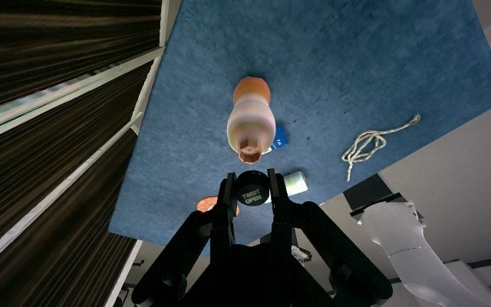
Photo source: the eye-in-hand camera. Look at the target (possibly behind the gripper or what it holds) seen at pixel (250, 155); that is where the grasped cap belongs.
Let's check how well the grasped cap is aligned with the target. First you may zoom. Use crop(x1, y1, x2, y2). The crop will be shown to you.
crop(200, 130, 300, 230)
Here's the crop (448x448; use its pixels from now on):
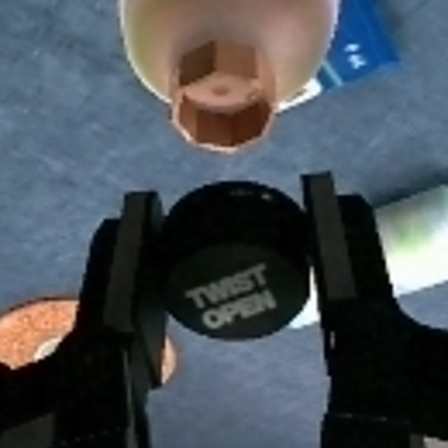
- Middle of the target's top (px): (223, 114)
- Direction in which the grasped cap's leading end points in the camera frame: [0.03, -0.56, 0.82]
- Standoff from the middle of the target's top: 35.1 mm
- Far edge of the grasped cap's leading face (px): (235, 287)
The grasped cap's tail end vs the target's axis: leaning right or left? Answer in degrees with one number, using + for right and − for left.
0
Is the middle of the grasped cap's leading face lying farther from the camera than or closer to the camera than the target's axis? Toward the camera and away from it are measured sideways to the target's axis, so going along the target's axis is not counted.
Farther
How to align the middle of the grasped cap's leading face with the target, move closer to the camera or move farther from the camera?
Closer
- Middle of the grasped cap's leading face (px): (235, 236)
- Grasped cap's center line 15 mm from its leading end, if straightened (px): (236, 292)
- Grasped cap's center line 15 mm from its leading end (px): (236, 288)
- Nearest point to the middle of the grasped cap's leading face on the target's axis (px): (223, 219)
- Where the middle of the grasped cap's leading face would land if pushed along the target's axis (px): (234, 131)
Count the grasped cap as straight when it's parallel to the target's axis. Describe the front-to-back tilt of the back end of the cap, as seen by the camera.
Leaning toward the camera
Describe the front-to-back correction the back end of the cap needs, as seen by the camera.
Leaning away from the camera
